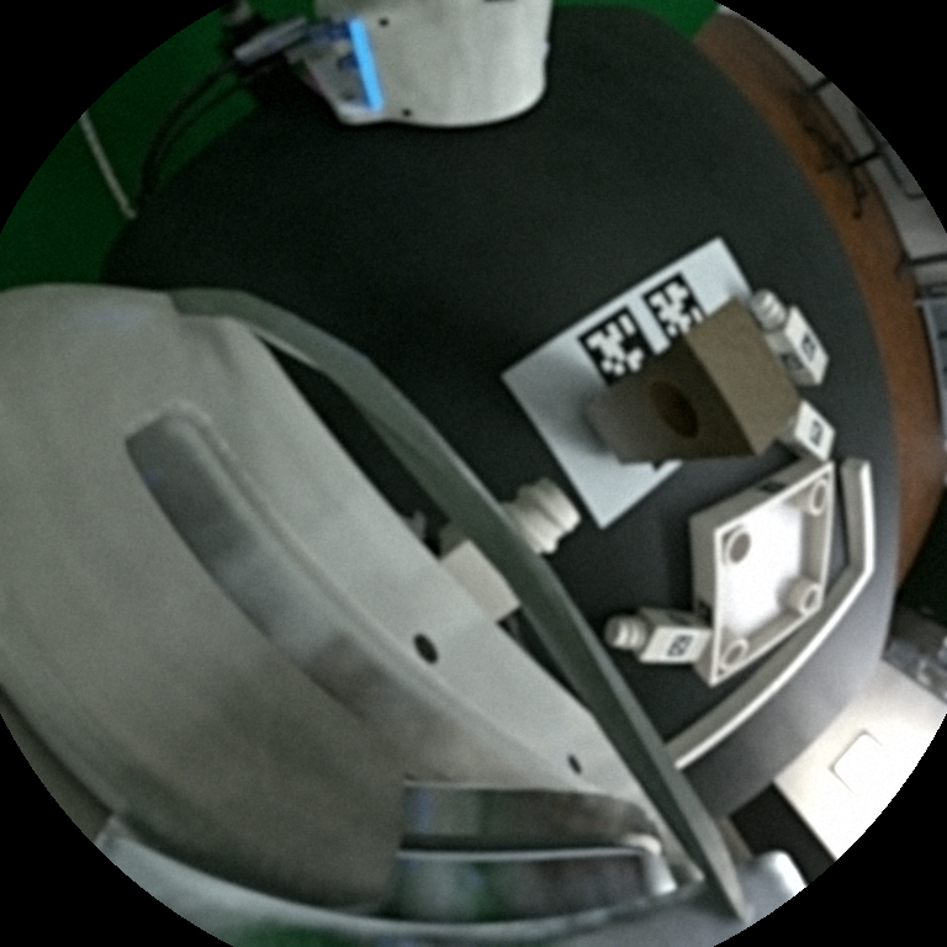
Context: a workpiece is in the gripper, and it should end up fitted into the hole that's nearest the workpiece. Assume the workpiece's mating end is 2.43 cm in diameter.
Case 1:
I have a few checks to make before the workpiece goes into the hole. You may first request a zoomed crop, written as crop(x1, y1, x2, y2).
crop(360, 290, 780, 710)
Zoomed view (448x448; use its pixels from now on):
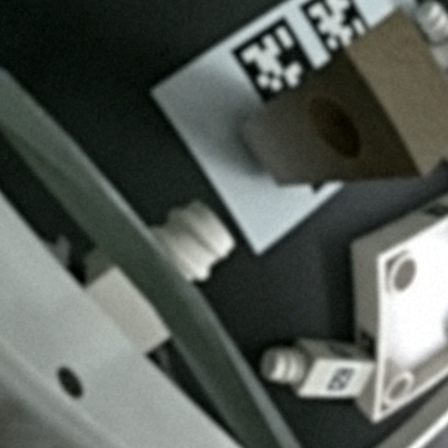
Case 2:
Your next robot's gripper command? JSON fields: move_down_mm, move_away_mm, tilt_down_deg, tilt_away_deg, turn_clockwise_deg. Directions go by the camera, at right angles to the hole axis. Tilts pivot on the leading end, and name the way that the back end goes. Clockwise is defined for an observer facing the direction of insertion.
{"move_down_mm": -0.2, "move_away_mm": -5.7, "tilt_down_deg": -3, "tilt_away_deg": 1, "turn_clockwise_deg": 0}
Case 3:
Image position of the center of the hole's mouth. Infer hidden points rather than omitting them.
(334, 128)
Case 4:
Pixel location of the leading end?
(214, 222)
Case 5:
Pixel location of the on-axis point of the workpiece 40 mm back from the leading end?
(121, 296)
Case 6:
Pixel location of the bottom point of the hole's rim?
(357, 158)
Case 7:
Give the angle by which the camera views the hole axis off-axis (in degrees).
61°
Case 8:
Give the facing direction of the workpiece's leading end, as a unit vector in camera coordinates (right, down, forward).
[0.78, -0.62, -0.01]
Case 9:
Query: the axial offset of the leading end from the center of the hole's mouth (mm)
54.2 mm
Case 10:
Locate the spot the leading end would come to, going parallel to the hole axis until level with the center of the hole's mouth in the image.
(329, 133)
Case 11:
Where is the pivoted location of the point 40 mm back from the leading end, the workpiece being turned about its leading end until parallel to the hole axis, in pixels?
(118, 291)
